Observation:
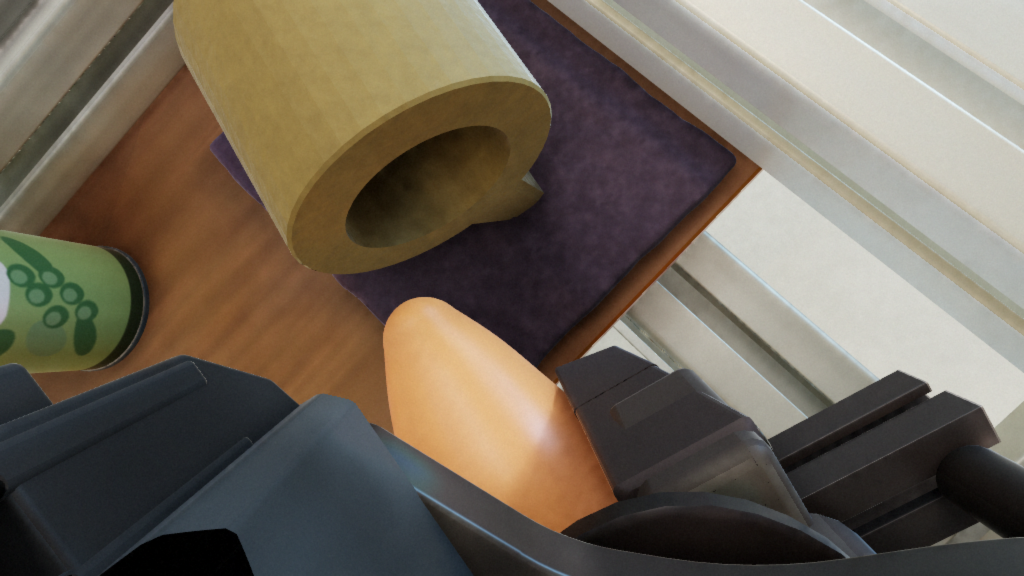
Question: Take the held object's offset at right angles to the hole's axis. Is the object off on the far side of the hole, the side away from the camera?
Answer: No

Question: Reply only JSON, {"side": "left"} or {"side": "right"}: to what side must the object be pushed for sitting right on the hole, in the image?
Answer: {"side": "right"}

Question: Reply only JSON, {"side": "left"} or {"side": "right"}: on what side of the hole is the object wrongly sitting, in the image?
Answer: {"side": "left"}
